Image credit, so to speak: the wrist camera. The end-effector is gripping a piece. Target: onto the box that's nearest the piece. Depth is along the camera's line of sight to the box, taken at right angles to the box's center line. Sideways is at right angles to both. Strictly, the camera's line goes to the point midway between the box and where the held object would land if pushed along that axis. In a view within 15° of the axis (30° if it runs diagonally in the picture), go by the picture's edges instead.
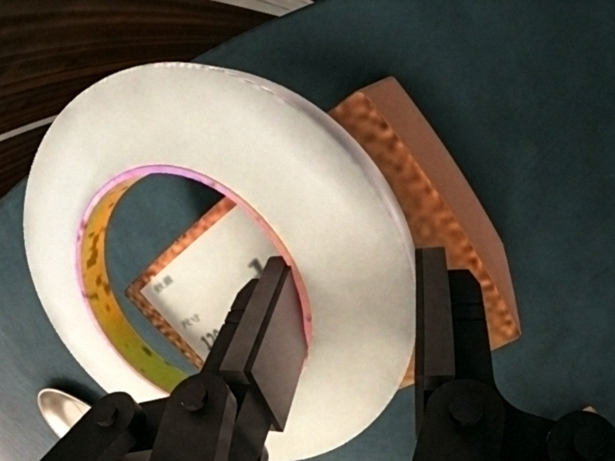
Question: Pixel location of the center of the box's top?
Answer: [298, 314]
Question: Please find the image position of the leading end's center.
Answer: [202, 291]
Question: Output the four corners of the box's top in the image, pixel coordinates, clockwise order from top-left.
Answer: [121, 294], [353, 80], [526, 341], [267, 437]
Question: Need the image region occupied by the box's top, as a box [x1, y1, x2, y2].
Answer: [121, 80, 526, 437]
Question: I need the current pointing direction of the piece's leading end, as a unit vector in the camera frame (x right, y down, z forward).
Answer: [0.31, -0.52, 0.79]
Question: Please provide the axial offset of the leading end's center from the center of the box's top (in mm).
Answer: 11.8
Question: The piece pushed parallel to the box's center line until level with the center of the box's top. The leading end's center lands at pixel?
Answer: [219, 271]
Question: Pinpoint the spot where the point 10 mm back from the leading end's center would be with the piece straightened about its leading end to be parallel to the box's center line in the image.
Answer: [186, 310]
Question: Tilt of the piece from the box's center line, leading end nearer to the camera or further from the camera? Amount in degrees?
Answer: 4° further
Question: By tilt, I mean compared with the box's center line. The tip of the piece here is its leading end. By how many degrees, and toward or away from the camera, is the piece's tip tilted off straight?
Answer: 4 degrees, away from the camera.
